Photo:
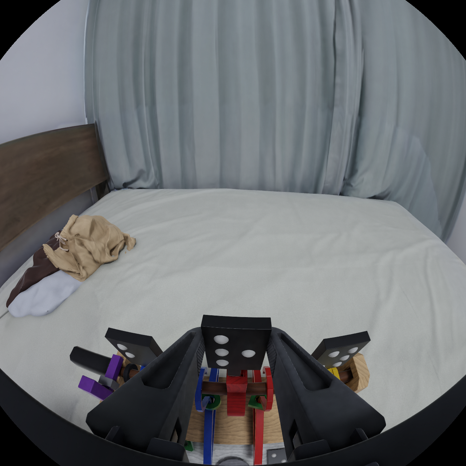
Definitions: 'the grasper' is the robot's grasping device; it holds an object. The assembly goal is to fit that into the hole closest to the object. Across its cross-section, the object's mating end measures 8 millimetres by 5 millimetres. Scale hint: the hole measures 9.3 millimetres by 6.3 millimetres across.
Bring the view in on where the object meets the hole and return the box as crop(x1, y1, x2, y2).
crop(180, 300, 280, 400)
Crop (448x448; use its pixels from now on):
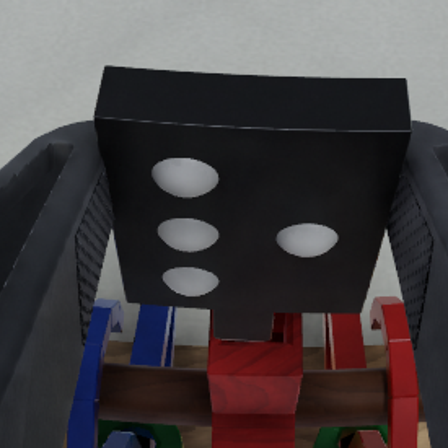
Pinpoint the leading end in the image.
(242, 332)
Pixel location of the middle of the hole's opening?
(255, 322)
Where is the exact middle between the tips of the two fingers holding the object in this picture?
(249, 167)
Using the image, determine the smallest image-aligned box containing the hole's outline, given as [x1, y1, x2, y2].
[221, 301, 289, 343]
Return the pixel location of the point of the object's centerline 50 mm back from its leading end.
(252, 141)
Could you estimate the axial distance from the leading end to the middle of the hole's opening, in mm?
7.9 mm
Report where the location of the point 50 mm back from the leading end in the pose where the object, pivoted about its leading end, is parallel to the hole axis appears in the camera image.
(240, 170)
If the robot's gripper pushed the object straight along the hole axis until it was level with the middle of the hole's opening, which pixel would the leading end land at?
(242, 348)
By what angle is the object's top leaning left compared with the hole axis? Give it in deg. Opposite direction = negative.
-1
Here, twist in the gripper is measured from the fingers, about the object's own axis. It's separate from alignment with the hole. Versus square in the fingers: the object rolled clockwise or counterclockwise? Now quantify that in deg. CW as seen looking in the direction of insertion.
Clockwise, 2°
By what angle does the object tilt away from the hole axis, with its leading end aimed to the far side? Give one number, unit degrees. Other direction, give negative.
-4
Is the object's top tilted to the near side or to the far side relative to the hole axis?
Far side
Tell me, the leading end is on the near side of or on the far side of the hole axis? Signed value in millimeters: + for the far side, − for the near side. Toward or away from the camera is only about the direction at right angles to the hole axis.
-4.4
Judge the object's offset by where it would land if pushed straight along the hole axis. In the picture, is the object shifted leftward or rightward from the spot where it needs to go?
It's shifted leftward.
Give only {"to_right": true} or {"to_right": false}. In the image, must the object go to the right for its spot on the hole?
{"to_right": true}
